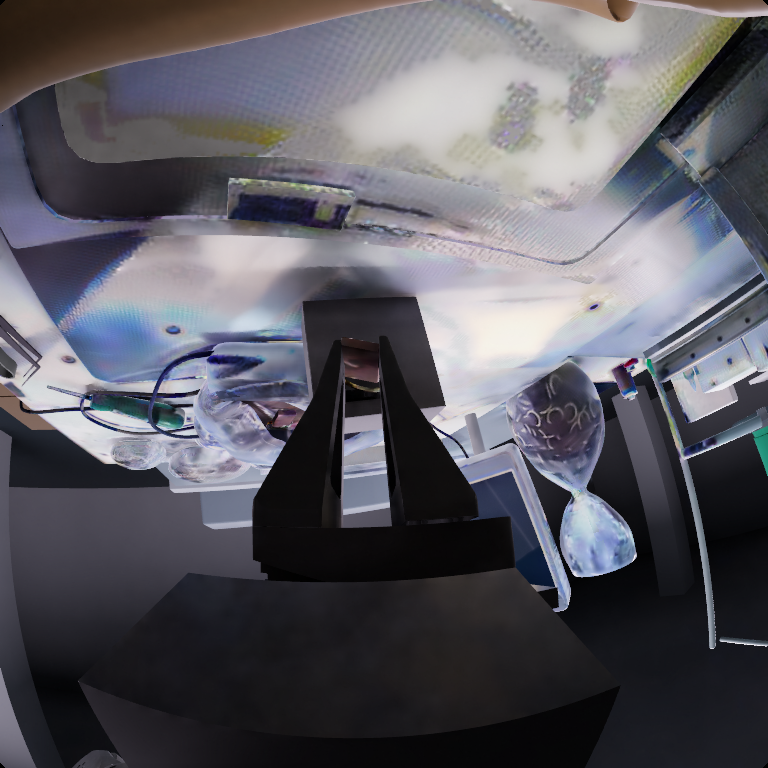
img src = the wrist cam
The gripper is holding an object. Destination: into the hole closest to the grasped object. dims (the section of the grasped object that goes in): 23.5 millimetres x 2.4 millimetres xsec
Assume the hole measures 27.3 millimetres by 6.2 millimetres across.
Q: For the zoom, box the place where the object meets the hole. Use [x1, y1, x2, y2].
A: [270, 310, 410, 450]
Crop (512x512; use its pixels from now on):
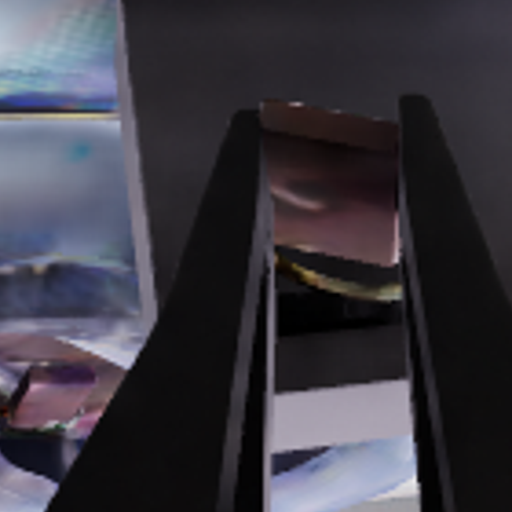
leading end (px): (343, 292)
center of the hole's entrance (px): (311, 312)
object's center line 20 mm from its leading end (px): (337, 231)
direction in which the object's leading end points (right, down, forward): [-0.02, 0.39, 0.92]
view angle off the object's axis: 22°
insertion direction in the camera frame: [-0.21, 0.40, 0.89]
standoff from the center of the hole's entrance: 0.7 mm
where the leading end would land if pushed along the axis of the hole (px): (342, 294)
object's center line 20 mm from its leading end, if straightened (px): (368, 231)
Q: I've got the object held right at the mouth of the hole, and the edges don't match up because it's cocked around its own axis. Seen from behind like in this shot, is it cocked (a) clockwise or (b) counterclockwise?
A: a
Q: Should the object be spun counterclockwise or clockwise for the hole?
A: Counterclockwise
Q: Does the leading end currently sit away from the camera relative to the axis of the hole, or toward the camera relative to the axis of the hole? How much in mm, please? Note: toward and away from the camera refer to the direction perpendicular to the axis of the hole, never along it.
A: 4.1 mm away
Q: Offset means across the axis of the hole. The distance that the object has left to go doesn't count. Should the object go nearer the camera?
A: Yes
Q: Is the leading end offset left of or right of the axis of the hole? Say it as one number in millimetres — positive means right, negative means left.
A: 3.0
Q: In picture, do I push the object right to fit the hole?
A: No
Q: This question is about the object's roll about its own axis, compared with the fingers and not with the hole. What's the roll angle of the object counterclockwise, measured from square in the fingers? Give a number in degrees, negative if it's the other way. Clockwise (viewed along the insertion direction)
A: -14
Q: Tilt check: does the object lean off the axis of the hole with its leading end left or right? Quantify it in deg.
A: 10° right
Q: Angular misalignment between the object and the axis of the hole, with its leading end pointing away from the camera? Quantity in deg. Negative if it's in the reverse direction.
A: 4
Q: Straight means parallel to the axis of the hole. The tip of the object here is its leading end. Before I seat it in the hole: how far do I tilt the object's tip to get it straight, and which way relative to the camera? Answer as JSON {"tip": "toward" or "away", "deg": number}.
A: {"tip": "toward", "deg": 4}
